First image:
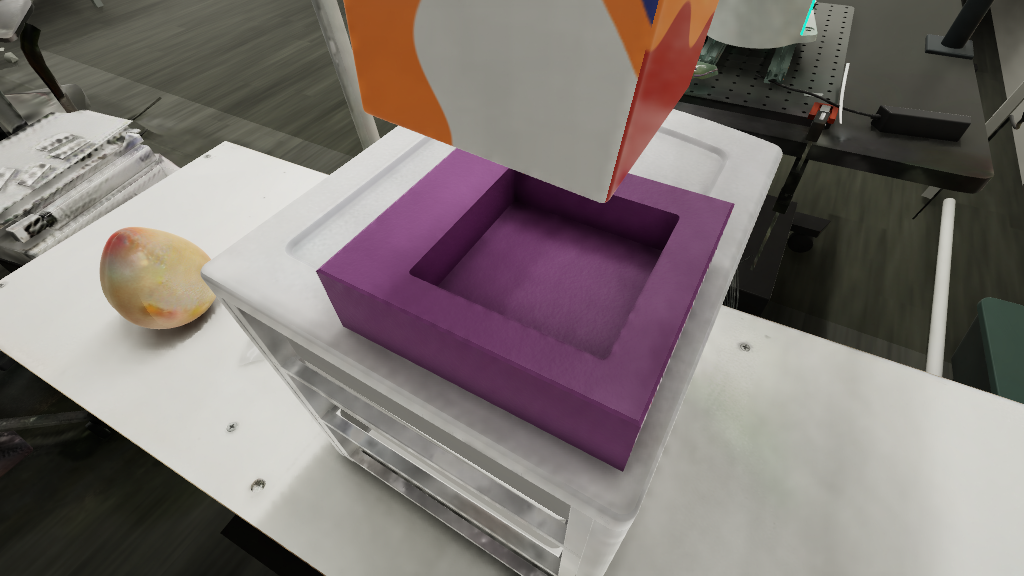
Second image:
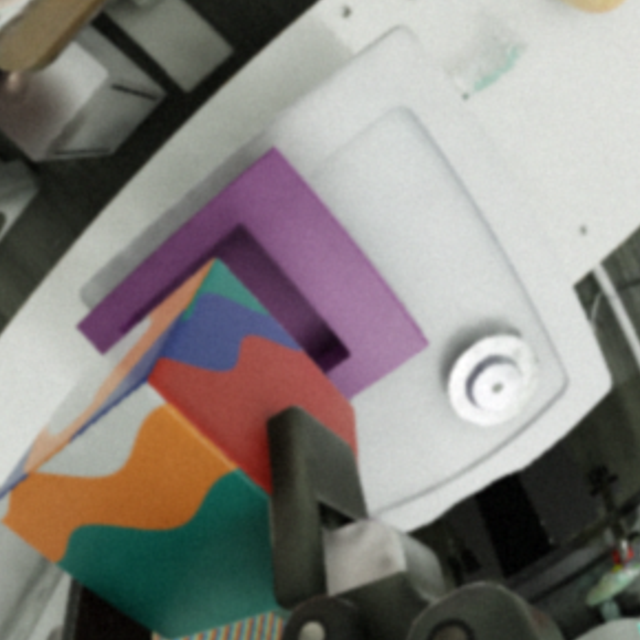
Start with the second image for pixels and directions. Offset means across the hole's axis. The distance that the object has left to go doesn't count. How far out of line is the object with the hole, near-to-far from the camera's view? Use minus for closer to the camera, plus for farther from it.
-4.2 mm
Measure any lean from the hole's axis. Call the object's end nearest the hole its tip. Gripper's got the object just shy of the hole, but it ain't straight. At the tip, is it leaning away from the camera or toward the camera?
Toward
